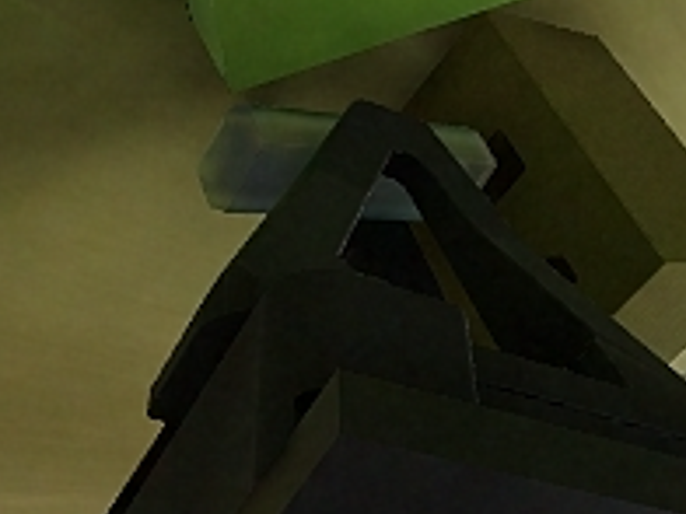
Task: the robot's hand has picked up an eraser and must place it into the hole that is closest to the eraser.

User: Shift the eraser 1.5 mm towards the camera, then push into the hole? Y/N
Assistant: No. Tilt the eraser's rear end 9.6° towards the camera, pivoting on its leading end. Then make that move, and slide it straight in.
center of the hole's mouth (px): (486, 178)
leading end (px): (470, 175)
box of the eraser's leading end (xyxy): [441, 129, 500, 221]
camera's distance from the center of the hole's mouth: 20.9 cm
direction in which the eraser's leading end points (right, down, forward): [0.76, 0.12, 0.64]
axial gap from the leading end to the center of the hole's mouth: 2.8 mm
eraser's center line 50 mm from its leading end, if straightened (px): (250, 157)
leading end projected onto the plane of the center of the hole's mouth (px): (480, 176)
